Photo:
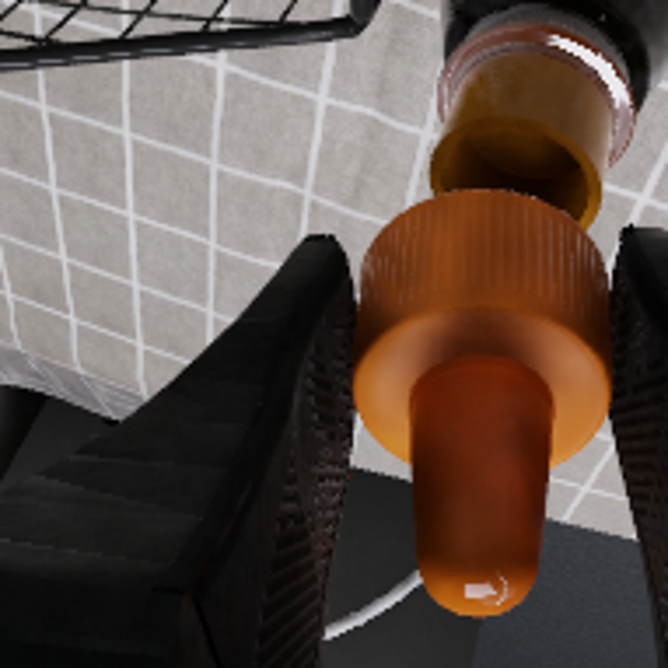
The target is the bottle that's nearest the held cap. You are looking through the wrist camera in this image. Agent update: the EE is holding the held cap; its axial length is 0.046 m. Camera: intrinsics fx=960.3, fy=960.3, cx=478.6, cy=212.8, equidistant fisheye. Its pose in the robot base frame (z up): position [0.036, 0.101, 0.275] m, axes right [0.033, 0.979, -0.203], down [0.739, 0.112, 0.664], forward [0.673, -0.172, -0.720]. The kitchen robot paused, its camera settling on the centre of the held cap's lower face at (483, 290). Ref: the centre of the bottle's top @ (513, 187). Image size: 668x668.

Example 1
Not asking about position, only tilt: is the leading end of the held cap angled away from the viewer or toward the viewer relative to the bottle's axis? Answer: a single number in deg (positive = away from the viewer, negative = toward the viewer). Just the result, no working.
+9.4
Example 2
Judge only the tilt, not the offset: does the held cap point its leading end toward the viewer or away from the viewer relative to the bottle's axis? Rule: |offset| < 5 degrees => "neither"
away
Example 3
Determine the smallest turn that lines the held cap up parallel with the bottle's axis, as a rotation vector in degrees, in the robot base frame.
[11, 7, 0]
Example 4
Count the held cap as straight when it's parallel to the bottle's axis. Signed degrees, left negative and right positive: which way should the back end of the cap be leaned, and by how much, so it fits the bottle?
-8.8°
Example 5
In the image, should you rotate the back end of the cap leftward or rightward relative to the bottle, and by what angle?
Leftward, 8.8°
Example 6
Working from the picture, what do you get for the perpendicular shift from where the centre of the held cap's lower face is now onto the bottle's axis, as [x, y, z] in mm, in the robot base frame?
[-0.2, 0.3, 0.0]
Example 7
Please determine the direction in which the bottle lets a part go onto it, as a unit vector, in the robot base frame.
[0.00, 0.00, -1.00]
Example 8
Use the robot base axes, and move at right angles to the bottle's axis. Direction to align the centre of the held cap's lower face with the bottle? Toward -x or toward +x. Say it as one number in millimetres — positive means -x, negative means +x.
+0.2
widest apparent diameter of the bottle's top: 176 px
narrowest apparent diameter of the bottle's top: 131 px
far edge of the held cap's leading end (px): (462, 377)
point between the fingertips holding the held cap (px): (480, 299)
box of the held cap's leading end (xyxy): [359, 186, 607, 379]
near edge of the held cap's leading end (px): (508, 188)
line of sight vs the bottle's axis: 41.9 degrees
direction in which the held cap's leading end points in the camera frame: [0.02, -0.58, 0.82]
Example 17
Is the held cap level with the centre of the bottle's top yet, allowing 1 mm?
no
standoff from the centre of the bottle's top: 20.1 mm
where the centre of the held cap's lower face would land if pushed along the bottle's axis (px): (511, 188)
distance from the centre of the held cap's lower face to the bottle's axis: 0.3 mm
